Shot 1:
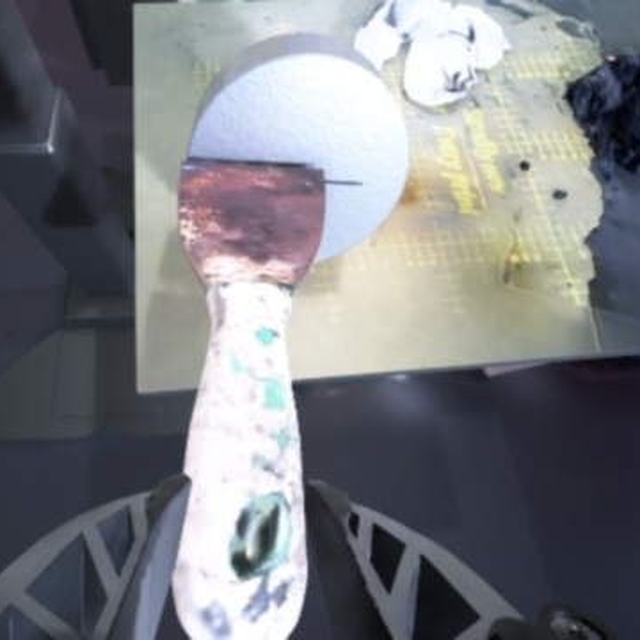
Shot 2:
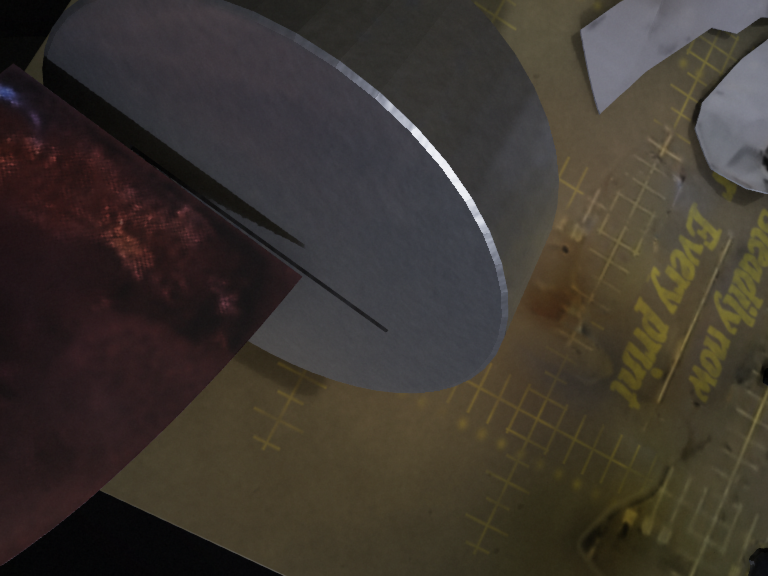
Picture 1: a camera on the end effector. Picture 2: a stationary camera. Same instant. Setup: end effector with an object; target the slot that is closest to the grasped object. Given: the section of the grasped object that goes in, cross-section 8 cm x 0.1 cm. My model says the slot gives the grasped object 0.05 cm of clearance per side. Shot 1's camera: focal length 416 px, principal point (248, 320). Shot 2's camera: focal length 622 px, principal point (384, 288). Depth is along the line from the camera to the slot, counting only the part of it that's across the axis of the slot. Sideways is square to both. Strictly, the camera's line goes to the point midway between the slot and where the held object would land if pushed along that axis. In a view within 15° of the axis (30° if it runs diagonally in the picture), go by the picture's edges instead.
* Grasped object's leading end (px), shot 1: (253, 165)
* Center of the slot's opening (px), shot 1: (296, 180)
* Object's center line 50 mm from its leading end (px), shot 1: (251, 216)
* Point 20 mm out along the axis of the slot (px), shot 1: (299, 198)
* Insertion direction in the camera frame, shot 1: [0.01, -0.74, 0.68]
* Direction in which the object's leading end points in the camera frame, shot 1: [0.02, -0.74, 0.67]
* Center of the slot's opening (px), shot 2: (263, 241)
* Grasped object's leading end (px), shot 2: (163, 173)
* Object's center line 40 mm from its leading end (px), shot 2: (34, 299)
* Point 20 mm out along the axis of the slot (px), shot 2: (218, 298)
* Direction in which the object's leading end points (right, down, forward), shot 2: [0.45, -0.72, 0.52]
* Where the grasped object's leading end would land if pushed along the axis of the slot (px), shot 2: (182, 154)
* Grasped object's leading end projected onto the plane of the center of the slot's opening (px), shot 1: (253, 159)

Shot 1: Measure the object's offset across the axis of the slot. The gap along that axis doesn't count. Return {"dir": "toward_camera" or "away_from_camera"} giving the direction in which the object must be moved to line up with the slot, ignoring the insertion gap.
{"dir": "away_from_camera"}

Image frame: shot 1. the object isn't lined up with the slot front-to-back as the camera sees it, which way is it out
forward, toward the camera

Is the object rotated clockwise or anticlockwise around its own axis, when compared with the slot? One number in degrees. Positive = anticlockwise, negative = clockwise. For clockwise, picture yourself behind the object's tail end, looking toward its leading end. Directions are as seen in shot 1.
0

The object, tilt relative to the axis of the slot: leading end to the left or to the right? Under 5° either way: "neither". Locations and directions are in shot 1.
neither

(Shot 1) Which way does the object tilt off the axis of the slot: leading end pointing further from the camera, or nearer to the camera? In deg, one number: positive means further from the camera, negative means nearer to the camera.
0

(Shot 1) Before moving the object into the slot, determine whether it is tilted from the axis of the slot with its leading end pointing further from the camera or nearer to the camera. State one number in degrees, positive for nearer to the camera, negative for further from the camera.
0

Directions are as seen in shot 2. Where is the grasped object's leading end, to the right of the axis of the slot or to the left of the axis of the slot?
Left
